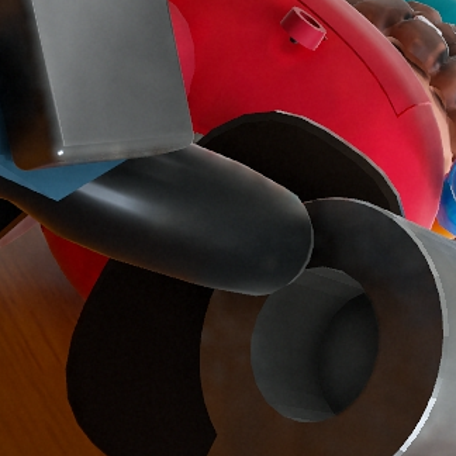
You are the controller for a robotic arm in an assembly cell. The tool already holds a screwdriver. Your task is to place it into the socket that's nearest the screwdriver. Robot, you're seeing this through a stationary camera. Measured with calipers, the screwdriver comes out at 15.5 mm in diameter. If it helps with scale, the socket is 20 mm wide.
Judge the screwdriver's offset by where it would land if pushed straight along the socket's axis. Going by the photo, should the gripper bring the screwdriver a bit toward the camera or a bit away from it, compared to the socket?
A bit toward the camera, 8.2 mm.
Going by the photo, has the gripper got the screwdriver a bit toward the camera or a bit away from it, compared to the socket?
A bit away from the camera, 8.2 mm.
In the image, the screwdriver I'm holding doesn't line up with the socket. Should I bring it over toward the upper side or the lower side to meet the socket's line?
lower
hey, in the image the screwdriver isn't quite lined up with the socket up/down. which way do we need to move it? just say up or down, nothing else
down
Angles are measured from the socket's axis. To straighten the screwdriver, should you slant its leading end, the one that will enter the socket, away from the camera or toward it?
toward
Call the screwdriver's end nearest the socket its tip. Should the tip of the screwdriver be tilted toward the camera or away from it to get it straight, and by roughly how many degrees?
Toward the camera, 2°
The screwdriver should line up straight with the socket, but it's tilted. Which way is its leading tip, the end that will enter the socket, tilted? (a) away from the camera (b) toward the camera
a
